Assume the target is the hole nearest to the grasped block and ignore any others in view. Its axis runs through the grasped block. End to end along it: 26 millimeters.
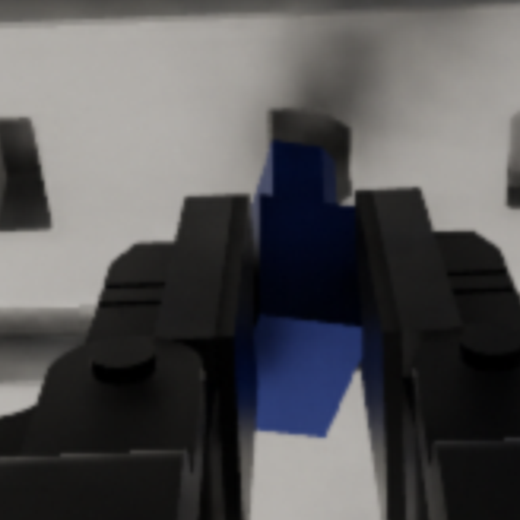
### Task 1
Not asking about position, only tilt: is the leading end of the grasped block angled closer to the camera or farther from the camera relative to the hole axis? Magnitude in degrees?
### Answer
closer, 4 degrees
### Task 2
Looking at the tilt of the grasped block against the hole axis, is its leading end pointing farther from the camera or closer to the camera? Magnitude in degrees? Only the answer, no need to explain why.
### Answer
closer, 4 degrees
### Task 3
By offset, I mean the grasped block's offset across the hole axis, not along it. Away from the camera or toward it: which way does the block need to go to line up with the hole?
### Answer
away
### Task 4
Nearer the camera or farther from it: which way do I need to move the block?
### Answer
Farther from it.
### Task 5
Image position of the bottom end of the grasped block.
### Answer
x=289, y=190
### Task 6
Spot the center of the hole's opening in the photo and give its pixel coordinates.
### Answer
x=309, y=164
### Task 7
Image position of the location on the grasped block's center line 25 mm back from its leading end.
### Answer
x=294, y=370
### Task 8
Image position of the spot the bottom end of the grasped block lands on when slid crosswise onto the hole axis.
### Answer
x=311, y=208
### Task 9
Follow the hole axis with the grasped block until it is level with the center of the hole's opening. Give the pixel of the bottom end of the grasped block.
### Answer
x=289, y=146
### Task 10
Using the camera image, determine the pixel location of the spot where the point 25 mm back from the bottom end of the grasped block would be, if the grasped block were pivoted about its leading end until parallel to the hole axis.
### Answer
x=292, y=358
